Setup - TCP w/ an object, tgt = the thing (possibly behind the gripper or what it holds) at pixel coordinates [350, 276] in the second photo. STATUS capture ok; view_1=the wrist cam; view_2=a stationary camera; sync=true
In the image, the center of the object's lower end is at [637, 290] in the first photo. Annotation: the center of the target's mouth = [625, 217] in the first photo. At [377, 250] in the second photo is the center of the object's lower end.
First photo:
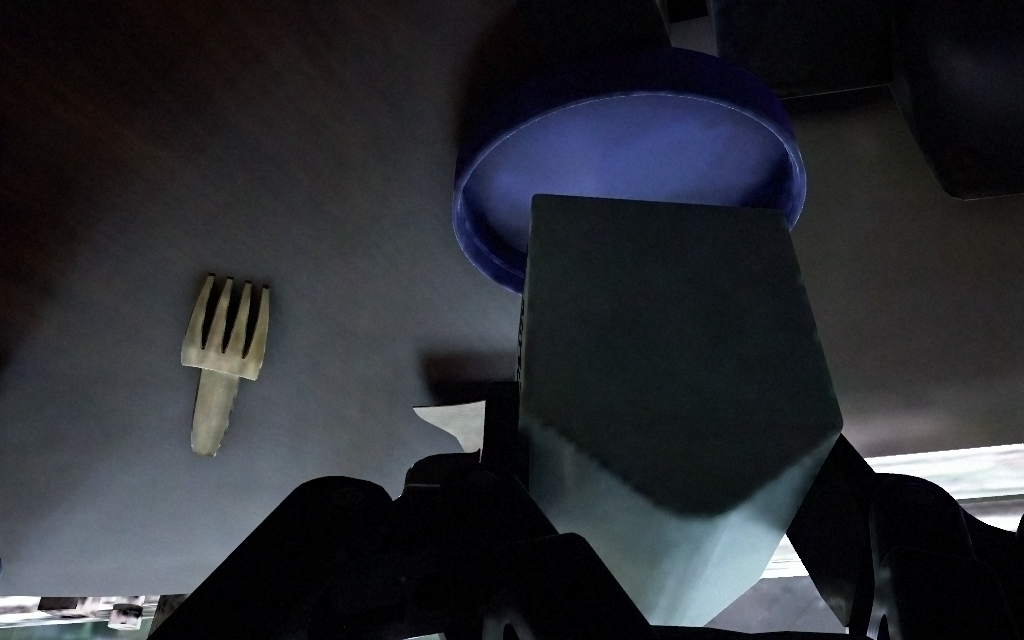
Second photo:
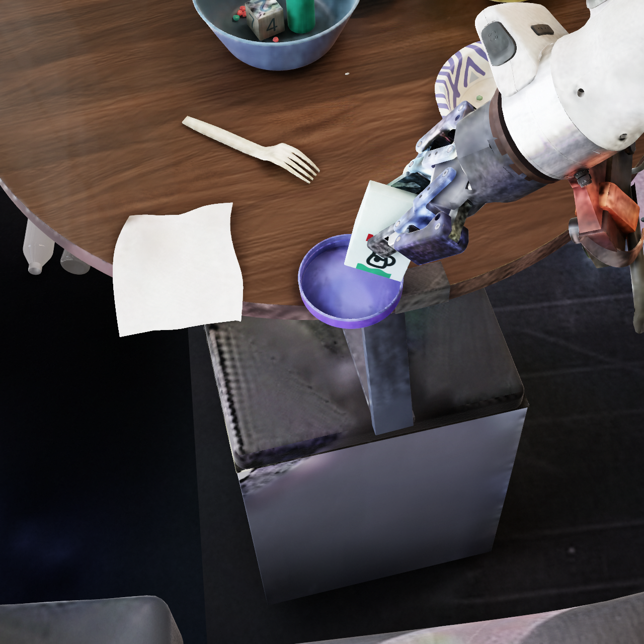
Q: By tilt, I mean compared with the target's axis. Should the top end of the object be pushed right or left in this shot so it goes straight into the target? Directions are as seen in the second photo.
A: Left.
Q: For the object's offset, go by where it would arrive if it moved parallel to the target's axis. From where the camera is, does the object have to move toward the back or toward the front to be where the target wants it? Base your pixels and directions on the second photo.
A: back
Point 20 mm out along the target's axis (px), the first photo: [631, 279]
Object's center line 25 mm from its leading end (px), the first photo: [645, 376]
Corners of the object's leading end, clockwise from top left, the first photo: [531, 190], [784, 207], [724, 371], [515, 358]
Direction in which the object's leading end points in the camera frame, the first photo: [0.03, -0.72, 0.70]
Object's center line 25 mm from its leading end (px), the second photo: [384, 233]
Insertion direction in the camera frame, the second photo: [0.03, 0.54, 0.84]
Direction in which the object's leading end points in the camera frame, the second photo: [-0.19, 0.53, 0.83]
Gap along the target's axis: 39 mm
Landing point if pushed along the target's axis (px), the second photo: [377, 276]
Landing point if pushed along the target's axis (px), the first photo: [625, 157]
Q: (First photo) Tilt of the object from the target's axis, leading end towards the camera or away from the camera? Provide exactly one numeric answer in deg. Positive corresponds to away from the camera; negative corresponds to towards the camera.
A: 13
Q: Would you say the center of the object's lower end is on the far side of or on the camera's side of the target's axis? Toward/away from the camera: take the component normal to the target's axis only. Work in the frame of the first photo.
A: Camera's side
